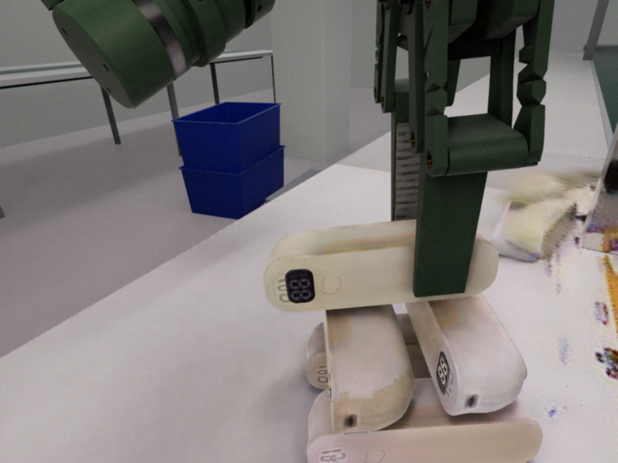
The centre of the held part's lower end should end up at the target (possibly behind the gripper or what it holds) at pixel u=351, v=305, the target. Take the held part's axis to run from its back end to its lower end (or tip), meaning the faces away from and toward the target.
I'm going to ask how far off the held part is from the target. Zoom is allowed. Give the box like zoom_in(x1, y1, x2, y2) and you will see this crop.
zoom_in(190, 163, 490, 463)
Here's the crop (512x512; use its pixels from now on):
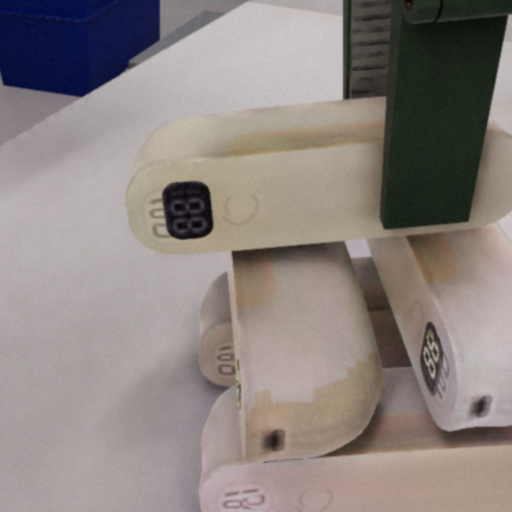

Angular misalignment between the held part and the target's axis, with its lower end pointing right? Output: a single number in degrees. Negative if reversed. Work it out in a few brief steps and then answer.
Lower end at (316, 215)
30 mm back along its center line: (315, 131)
If it were straight, that would be at (321, 131)
The difference has a component of 6.4 px left
At about 3.5 px/mm, that's 6.4 / 3.5 = 1.8 mm
Its back end leans asin(1.8 / 30) = 3° that way, so its lower end points right
Answer: 3

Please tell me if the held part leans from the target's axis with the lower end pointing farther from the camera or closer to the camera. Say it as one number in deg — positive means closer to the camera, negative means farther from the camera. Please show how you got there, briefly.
If it were straight, the held part would be seen about 54° from end-on
It's seen about 54° from end-on
Its back end leans 54 - 54 = 0°
Answer: 0

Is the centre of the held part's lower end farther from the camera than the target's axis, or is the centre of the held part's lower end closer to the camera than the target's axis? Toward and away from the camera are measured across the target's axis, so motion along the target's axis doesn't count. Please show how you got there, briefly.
Lower end at (316, 215), target at (276, 243)
Gap along the axis ≈ 7.3 mm
Pushed straight on, it lands at (315, 234)
Its miss has a component of 11.8 px farther from the camera
Scale that way ≈ 1.98 px/mm
Offset = 11.8 / 1.98 = 6.0 mm
Answer: farther

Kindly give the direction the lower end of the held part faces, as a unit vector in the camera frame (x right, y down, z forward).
[0.09, 0.88, 0.46]
